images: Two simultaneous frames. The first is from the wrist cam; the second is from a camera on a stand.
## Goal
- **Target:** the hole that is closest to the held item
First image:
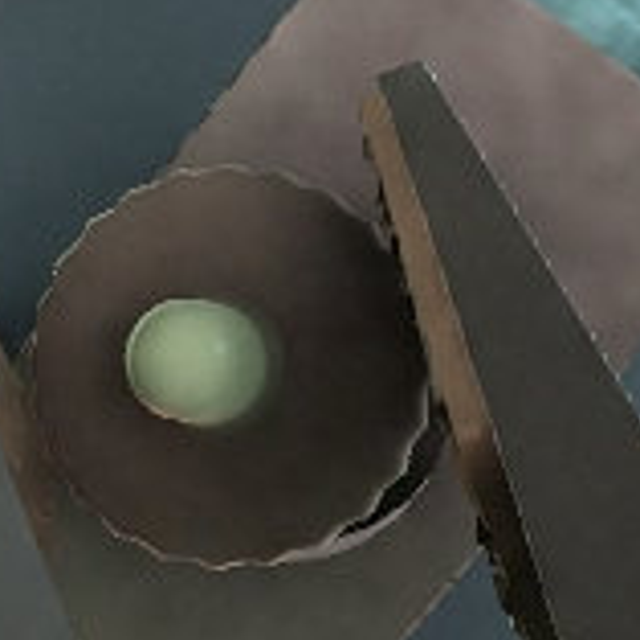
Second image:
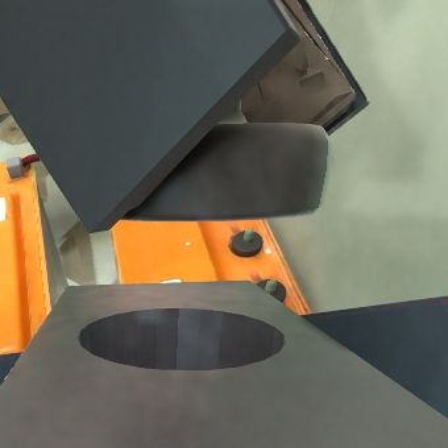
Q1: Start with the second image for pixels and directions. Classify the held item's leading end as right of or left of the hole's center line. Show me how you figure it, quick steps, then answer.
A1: Leading end at (196,211), hole at (176,332)
Gap along the axis ≈ 20.8 mm
Pushed straight in, it lands at (189,335)
Its miss has a component of 12.9 px right
Scale that way ≈ 5.61 px/mm
Offset = 12.9 / 5.61 = 2.3 mm
Final answer: Right

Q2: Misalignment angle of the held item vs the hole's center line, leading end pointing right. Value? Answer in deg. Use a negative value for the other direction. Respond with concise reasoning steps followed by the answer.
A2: Leading end at (196,211)
10 mm back along its center line: (201,140)
If it were straight, that would be at (199,140)
The difference has a component of 2.0 px right
At about 6.92 px/mm, that's 2.0 / 6.92 = 0.3 mm
Its tail end leans asin(0.3 / 10) = 2° that way, so its leading end points left
Final answer: -2

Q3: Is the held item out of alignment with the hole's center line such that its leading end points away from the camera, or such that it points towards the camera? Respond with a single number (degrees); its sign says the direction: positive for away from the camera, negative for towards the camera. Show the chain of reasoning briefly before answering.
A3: If it were straight, the held item would be seen about 88° from end-on
It's seen about 86° from end-on
Its tail end leans 88 - 86 = 2° towards the camera, so its leading end points away from the camera
Final answer: 2

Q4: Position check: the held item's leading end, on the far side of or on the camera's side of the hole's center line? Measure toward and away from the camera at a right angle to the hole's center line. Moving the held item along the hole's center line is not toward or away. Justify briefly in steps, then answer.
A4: Leading end at (196,211), hole at (176,332)
Gap along the axis ≈ 20.8 mm
Pushed straight in, it lands at (189,335)
Its miss has a component of 2.8 px towards the camera
Scale that way ≈ 1.67 px/mm
Offset = 2.8 / 1.67 = 1.7 mm
Final answer: Camera's side
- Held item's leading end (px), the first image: (239,368)
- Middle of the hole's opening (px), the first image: (280,392)
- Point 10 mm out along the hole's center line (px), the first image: (263,395)
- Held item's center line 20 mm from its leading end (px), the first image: (190,360)
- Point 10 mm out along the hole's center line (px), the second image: (178,278)
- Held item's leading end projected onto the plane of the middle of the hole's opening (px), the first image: (276,366)
